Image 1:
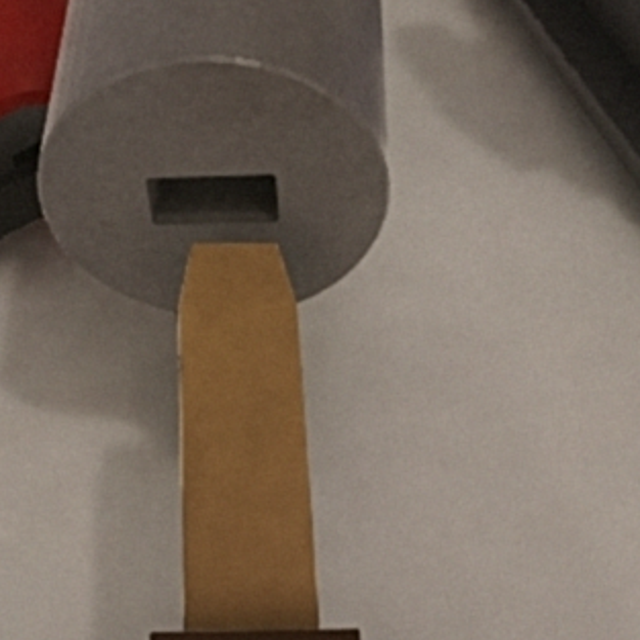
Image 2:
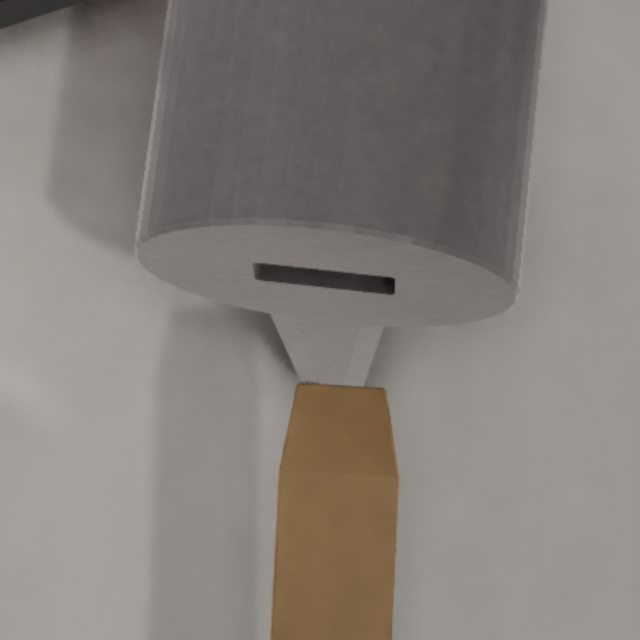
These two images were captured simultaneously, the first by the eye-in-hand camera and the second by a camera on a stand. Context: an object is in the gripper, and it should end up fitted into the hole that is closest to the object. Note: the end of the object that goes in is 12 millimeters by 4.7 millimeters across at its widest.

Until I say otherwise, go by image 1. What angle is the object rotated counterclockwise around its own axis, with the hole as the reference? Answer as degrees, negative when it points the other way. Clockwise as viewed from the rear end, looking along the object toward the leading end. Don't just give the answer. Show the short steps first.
Across its leading end, its midline runs from x=189, y=246 to x=278, y=246
Matched to the hole, that would run from x=189, y=249 to x=278, y=243
So it's rolled about 6° clockwise
Answer: -6

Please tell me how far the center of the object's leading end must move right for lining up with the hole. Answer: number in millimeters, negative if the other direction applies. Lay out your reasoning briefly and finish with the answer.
Leading end at x=234, y=246, hole at x=213, y=200
Gap along the axis ≈ 12.1 mm
Pushed straight in, it lands at x=238, y=169
Its miss has a component of 23.2 px right
Scale that way ≈ 8.88 px/mm
Offset = 23.2 / 8.88 = 2.6 mm
Answer: -2.6

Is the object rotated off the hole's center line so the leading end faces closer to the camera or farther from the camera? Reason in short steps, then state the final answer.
Leading end at x=234, y=246
30 mm back along its center line: x=245, y=499
If it were straight, that would be at x=222, y=477
The difference has a component of 23.8 px farther from the camera
At about 6.25 px/mm, that's 23.8 / 6.25 = 3.8 mm
Its rear end leans asin(3.8 / 30) = 7° that way, so its leading end points closer to the camera
Answer: closer

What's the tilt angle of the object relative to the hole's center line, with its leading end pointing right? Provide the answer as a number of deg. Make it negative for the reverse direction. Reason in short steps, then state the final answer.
Leading end at x=234, y=246
30 mm back along its center line: x=245, y=499
If it were straight, that would be at x=222, y=477
The difference has a component of 24.9 px right
At about 10.71 px/mm, that's 24.9 / 10.71 = 2.3 mm
Its rear end leans asin(2.3 / 30) = 4° that way, so its leading end points left
Answer: -4

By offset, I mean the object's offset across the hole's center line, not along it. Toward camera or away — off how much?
4.9 mm toward the camera.

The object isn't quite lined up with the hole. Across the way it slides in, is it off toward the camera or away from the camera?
toward

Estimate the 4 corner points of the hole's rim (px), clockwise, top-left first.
x=145, y=178, x=276, y=174, x=279, y=222, x=152, y=225

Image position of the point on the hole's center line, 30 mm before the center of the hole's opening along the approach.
x=199, y=406

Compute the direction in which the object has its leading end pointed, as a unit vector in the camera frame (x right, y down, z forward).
[-0.03, -0.83, 0.56]

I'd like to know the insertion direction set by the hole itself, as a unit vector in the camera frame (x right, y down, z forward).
[0.04, -0.75, 0.67]

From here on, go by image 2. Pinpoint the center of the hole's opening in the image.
x=323, y=278

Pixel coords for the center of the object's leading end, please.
x=341, y=385

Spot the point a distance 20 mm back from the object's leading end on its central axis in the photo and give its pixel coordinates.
x=331, y=583

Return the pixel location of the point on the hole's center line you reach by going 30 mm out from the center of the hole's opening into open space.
x=290, y=562

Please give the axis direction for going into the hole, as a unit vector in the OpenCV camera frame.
[0.15, -0.96, 0.25]

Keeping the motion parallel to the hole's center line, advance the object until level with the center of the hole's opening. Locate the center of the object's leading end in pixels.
x=354, y=271
